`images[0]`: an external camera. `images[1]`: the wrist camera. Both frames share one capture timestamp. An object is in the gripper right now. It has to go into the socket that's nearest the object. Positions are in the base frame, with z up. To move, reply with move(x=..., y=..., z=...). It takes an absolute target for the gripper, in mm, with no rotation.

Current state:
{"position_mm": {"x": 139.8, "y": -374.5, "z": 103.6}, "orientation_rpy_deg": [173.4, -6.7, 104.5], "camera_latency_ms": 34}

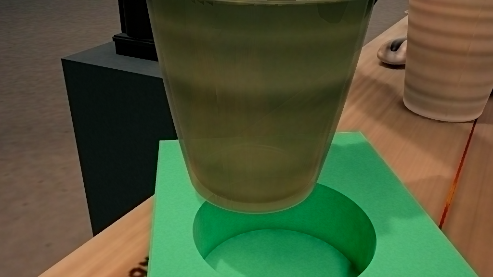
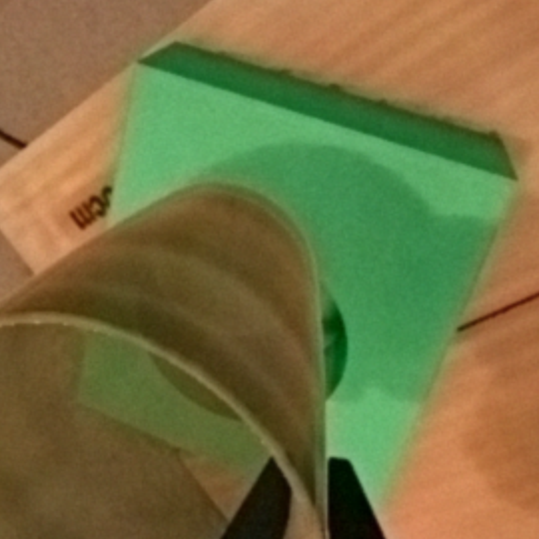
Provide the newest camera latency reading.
34 ms
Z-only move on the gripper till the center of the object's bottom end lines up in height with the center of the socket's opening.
move(x=139.8, y=-374.5, z=98.9)
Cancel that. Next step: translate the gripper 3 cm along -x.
move(x=109.8, y=-374.5, z=103.6)
